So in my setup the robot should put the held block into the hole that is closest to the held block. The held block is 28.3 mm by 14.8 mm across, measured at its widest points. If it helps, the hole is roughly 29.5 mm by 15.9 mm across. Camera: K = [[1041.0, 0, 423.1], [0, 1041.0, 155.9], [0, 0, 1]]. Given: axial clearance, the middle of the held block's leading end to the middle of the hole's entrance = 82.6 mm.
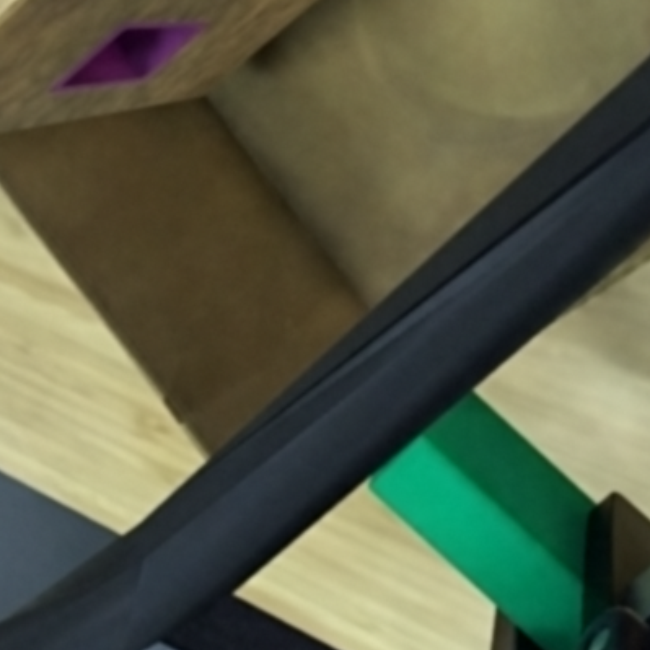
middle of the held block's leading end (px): (408, 423)
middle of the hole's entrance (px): (135, 55)
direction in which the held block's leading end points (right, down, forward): [-0.74, -0.68, -0.01]
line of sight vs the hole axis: 75°
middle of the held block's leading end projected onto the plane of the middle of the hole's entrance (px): (137, 61)

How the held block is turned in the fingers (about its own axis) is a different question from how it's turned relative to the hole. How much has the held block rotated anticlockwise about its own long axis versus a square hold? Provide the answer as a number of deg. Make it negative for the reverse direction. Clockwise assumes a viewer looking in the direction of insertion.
0

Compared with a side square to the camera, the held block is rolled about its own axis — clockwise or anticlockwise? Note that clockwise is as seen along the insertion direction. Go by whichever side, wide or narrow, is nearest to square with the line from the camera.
anticlockwise

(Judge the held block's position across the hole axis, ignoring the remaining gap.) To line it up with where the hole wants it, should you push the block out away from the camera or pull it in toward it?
Pull in

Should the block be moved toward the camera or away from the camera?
toward the camera
